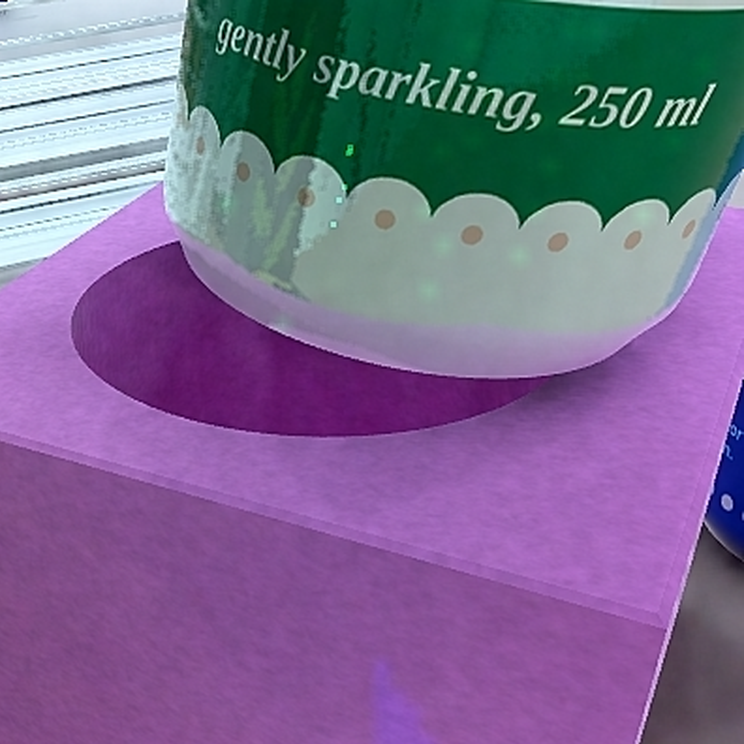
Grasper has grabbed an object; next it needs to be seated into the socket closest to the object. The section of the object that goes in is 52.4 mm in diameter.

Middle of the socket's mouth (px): x=309, y=310
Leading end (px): x=399, y=270
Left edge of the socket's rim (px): x=76, y=303
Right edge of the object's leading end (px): x=635, y=308
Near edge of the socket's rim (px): x=292, y=436
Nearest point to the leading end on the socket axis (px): x=312, y=255
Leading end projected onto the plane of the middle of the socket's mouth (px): x=394, y=327
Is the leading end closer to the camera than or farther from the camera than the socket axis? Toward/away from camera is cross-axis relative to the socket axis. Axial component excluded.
Closer
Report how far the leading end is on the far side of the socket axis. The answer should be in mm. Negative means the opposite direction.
-3.5
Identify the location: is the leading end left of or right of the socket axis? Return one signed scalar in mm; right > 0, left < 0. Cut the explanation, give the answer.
9.2
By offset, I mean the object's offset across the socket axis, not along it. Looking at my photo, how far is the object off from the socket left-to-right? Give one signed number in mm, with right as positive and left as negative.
+9.2 mm
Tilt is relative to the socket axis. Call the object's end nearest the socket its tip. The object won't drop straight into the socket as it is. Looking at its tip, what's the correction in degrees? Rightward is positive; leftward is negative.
+9°
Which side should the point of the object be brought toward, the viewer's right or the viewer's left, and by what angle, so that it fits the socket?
The viewer's right, 9°
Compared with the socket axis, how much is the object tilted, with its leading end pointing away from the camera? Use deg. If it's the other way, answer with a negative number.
0
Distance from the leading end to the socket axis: 9.9 mm
